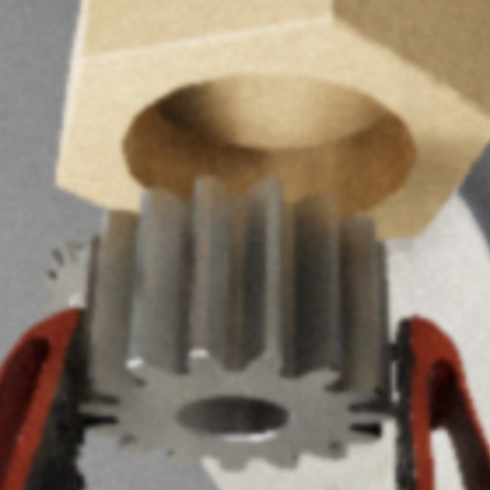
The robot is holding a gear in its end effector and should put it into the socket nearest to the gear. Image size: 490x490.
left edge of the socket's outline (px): (121, 153)
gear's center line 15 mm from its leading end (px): (235, 347)

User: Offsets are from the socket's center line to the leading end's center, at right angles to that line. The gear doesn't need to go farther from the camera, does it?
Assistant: No, it doesn't.

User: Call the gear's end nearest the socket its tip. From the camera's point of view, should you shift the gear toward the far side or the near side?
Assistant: The near side

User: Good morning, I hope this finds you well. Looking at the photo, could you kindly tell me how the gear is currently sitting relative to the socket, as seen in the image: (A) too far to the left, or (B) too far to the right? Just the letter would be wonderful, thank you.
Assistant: A

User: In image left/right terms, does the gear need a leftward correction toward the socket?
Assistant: No
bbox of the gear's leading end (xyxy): [93, 174, 386, 315]
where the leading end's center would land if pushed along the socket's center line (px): (241, 172)
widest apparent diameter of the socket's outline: 296 px
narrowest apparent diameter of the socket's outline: 154 px
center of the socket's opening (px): (268, 157)
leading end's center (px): (238, 251)
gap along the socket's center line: 13 mm
